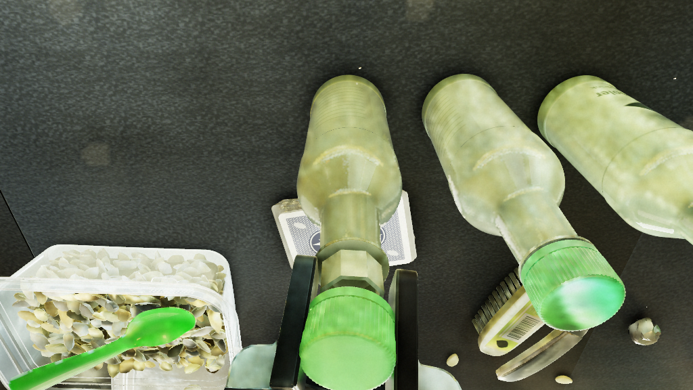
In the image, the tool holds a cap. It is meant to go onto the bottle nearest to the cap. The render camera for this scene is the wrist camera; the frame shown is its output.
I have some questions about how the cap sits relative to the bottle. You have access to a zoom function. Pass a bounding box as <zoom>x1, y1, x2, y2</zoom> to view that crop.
<zoom>240, 230, 400, 390</zoom>
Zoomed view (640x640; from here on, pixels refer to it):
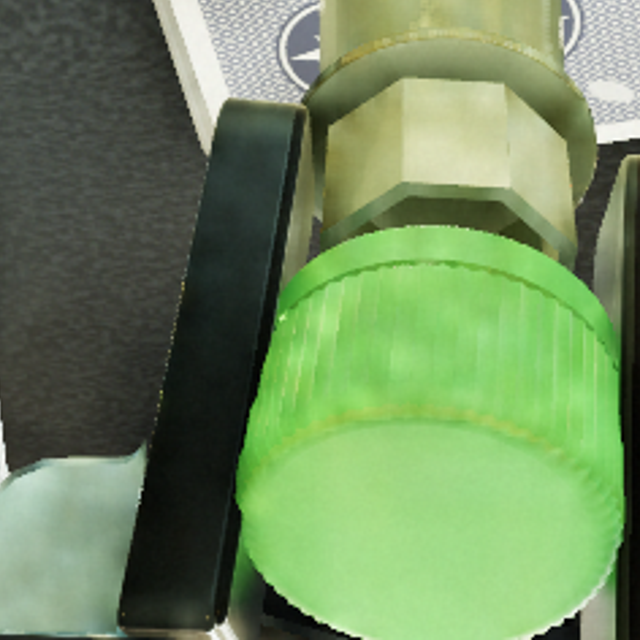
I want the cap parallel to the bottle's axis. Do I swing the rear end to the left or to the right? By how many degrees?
5° right
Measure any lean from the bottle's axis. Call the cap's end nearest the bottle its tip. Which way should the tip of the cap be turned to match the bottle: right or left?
Left
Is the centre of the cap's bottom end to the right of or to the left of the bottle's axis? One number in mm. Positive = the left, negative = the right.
0
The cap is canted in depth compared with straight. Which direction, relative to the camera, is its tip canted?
Away from the camera
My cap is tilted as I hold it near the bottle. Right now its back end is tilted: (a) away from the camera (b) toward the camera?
b
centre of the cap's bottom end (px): (442, 356)
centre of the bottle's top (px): (443, 278)
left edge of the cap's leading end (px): (267, 348)
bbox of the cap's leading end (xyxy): [266, 225, 618, 475]
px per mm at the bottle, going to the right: 12.8
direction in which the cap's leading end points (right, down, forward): [0.08, -0.51, 0.86]
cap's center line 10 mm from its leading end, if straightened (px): (443, 471)
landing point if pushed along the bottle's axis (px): (440, 277)
